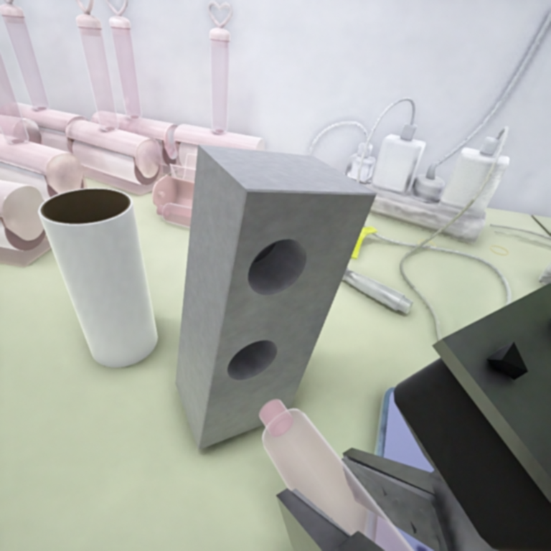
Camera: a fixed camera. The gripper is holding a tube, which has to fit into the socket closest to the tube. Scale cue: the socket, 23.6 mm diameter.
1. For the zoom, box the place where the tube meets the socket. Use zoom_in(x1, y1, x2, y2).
zoom_in(130, 221, 460, 551)
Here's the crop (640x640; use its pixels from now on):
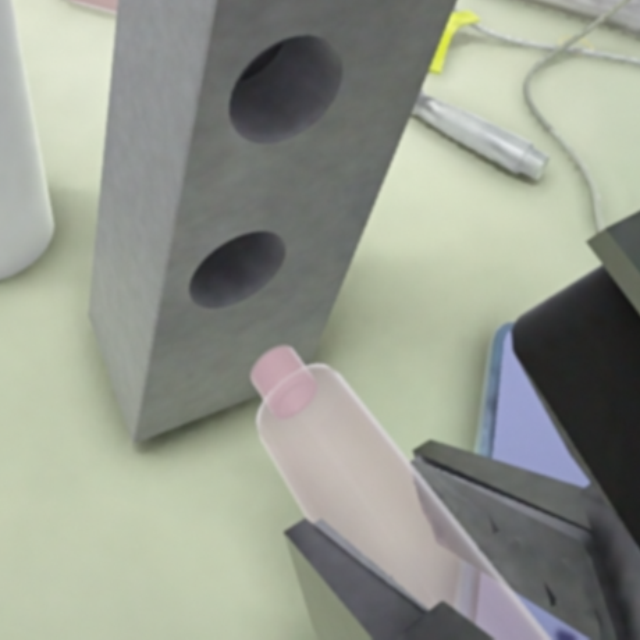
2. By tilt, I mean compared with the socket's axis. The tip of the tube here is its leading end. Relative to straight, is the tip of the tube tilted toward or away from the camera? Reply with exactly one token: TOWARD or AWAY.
AWAY
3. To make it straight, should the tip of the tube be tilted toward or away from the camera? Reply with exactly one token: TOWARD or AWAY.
TOWARD
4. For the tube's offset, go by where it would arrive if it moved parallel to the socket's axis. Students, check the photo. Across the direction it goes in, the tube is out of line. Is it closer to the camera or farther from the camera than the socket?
Farther
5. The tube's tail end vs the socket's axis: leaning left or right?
Right
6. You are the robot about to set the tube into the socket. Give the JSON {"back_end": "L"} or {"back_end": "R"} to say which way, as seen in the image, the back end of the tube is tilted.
{"back_end": "R"}
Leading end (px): [272, 365]
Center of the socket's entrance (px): [239, 270]
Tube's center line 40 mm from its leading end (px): [391, 539]
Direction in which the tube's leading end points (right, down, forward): [-0.51, -0.44, 0.74]
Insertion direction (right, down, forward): [-0.48, -0.57, 0.67]
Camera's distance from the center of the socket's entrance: 14.7 cm
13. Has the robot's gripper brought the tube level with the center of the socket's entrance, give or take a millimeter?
No
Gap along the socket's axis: 17.3 mm
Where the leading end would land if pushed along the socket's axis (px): [237, 302]
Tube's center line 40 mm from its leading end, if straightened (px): [380, 558]
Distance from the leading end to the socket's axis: 11.9 mm
